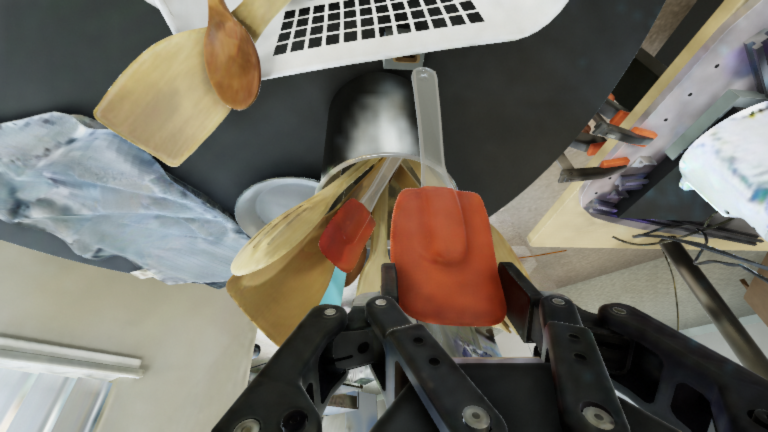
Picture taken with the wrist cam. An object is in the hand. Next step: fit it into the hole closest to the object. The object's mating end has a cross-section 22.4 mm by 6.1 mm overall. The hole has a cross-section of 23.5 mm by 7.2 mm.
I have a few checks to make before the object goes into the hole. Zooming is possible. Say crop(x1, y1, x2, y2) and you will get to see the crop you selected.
crop(370, 40, 470, 140)
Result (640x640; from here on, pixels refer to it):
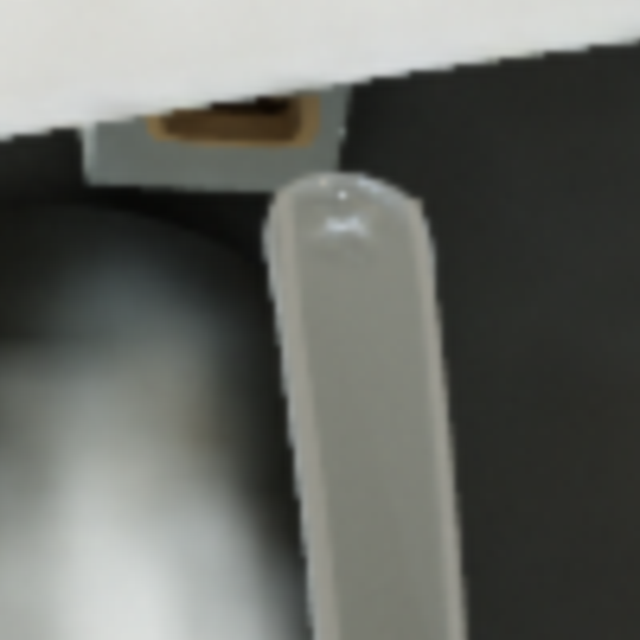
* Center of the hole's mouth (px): [232, 118]
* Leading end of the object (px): [339, 186]
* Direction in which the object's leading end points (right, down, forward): [0.02, -0.76, 0.64]
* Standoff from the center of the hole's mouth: 35.5 mm
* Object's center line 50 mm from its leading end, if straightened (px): [393, 366]
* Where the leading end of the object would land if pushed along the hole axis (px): [308, 79]

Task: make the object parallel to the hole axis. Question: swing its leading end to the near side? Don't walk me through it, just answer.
Yes

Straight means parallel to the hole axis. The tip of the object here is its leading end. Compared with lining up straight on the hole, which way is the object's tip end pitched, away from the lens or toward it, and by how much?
Away from the lens, 3.0°

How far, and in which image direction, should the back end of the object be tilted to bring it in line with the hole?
4.4° to the right

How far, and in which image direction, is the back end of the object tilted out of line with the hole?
4.4° to the left

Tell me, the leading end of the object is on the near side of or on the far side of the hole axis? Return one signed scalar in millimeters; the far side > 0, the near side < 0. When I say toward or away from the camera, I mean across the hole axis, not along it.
-1.7

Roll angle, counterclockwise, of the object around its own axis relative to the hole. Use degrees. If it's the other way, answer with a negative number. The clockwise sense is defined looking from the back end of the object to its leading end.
+1.8
